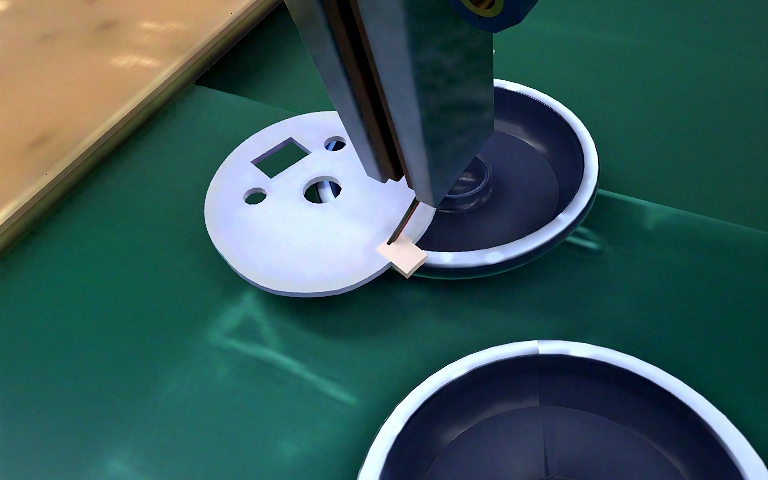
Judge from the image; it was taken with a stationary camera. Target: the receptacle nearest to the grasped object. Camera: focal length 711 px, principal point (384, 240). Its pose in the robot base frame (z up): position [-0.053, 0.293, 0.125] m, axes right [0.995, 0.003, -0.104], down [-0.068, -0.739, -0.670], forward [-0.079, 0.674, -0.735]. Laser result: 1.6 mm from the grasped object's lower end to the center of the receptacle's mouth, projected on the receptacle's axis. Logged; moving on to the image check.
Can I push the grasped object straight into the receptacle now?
Not yet. Shift the grasped object 29.5 mm right and 9.6 mm farther from the camera. Then slide it straight in.
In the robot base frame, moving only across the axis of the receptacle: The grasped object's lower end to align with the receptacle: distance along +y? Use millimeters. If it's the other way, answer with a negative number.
11.9
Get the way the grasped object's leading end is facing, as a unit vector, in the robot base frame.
[-0.01, 0.02, -1.00]
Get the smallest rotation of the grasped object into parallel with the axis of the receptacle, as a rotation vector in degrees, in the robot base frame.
[-1, -1, 0]
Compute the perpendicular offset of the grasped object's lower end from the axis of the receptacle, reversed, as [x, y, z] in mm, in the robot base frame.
[28.6, 11.9, 0.0]
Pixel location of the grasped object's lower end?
(330, 197)
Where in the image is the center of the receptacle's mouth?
(453, 158)
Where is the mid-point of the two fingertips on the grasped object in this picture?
(428, 143)
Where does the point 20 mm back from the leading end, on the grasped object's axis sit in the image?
(315, 129)
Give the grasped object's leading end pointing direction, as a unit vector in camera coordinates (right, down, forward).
[0.09, 0.65, 0.75]
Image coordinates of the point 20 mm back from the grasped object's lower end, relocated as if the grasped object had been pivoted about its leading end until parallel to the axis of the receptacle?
(314, 128)
